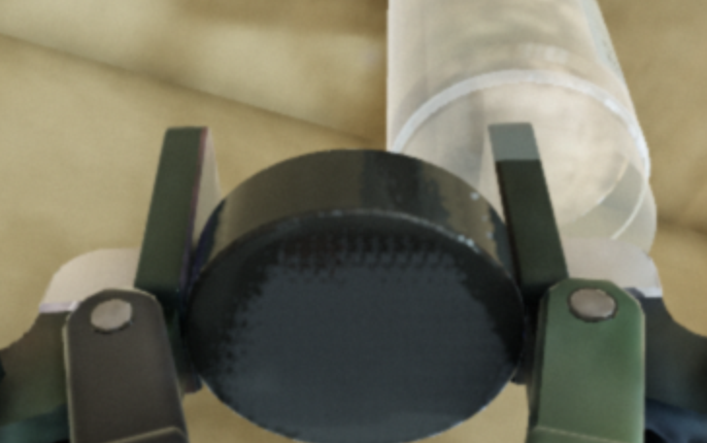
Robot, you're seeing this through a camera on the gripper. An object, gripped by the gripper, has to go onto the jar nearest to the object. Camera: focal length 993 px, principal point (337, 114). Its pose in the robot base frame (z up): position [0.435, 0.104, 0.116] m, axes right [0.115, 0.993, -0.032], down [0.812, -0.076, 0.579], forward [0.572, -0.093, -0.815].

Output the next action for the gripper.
Shift the object 25.0 mm right and 7.1 mm to the far side. Then slide it straight on.
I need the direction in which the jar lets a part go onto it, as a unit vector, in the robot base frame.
[0.00, 0.00, -1.00]
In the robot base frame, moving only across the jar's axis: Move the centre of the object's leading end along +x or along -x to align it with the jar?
+x
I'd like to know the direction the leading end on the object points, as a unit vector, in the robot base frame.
[0.01, -0.01, -1.00]
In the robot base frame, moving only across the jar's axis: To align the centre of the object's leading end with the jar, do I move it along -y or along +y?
+y
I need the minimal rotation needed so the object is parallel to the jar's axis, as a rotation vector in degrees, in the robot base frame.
[1, 1, 0]
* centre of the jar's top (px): (525, 233)
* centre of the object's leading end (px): (355, 275)
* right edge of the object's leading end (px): (515, 264)
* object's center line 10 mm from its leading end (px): (354, 328)
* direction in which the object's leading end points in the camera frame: [0.02, -0.57, 0.82]
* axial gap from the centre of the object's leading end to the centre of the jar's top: 13.8 mm
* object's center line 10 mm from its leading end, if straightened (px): (353, 329)
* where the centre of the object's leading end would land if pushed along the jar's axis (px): (356, 210)
